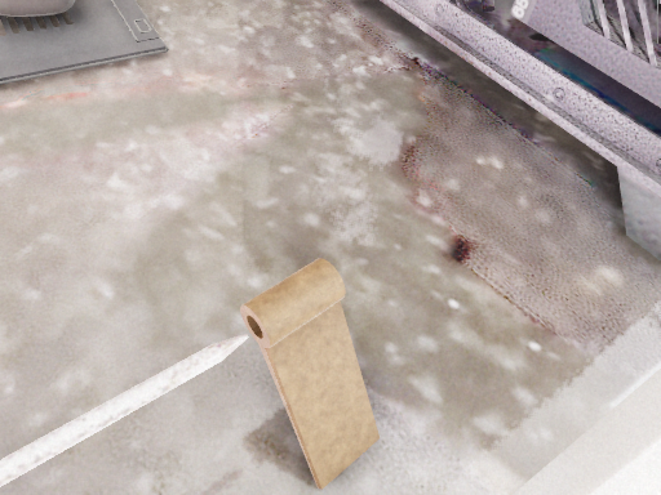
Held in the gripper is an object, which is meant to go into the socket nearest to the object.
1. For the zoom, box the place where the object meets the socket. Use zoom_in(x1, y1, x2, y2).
zoom_in(120, 280, 310, 470)
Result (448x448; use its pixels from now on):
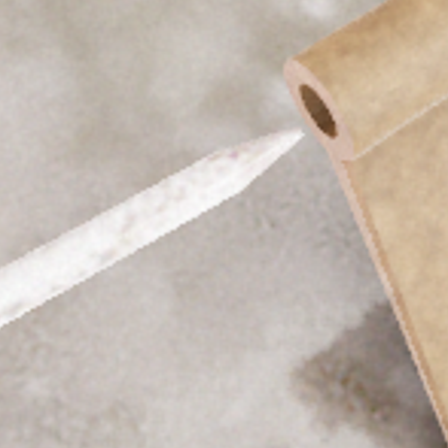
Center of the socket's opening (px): (318, 110)
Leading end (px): (300, 131)
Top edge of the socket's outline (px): (300, 83)
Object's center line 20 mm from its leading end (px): (128, 225)
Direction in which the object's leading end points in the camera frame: [0.79, -0.39, 0.48]
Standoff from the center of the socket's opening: 4.5 mm
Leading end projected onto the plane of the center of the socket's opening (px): (334, 109)
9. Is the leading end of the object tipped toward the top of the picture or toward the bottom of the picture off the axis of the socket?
Down
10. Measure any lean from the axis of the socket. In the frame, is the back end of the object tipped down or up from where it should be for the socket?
up
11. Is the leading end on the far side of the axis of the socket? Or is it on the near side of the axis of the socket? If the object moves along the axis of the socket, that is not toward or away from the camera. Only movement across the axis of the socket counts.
Near side
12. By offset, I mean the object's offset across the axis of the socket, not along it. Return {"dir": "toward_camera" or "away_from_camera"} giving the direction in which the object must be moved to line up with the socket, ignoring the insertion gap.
{"dir": "away_from_camera"}
